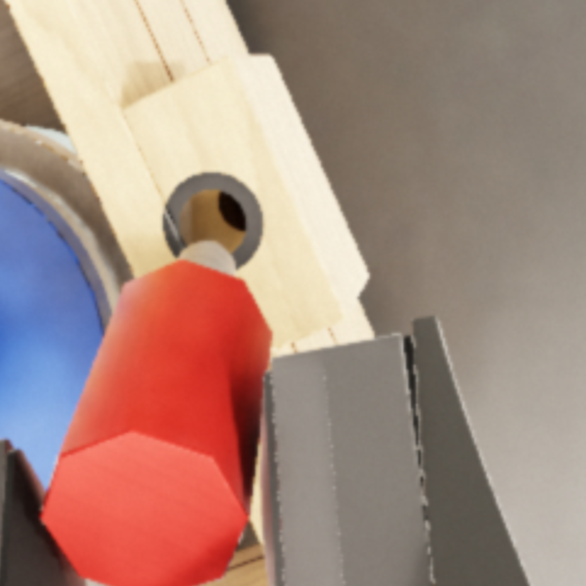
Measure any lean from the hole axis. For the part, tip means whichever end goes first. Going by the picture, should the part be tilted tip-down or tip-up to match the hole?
tip-down
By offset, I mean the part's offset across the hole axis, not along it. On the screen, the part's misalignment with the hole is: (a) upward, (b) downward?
(b) downward
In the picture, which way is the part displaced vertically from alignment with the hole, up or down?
Down
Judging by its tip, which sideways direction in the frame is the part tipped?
Left
